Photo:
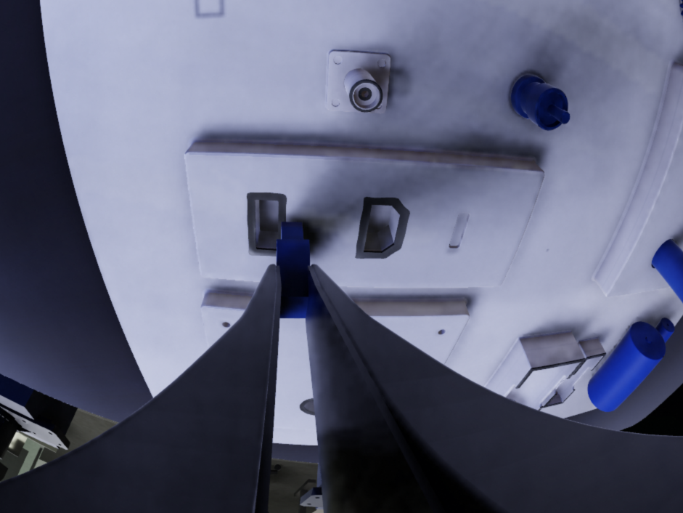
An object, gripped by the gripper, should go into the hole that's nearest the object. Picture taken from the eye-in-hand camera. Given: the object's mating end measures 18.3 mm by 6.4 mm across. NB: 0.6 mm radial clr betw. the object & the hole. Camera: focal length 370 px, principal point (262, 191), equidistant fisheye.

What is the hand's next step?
Tilt the object's back end 5.0 degrees left and 4.1 degrees closer to the camera, pivoting on its leading end. Shift the object 8.4 mm left and 4.9 mm closer to the camera. Then push it straight in.
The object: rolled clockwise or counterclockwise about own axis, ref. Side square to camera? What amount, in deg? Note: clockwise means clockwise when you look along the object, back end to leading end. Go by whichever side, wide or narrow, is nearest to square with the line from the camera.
clockwise, 3.6 degrees
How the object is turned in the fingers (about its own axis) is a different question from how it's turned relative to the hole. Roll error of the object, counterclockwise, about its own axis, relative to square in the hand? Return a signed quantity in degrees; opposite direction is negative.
0.5
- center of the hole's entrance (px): (266, 226)
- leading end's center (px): (290, 244)
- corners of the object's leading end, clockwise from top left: (281, 221), (302, 222), (299, 263), (280, 263)
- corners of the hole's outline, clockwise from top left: (254, 199), (279, 200), (277, 250), (255, 249)
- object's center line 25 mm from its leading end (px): (292, 304)
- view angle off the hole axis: 35.4 degrees
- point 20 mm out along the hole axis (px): (258, 267)
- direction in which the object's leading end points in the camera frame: [0.03, -0.56, 0.83]
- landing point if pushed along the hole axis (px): (291, 241)
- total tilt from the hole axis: 6.5 degrees
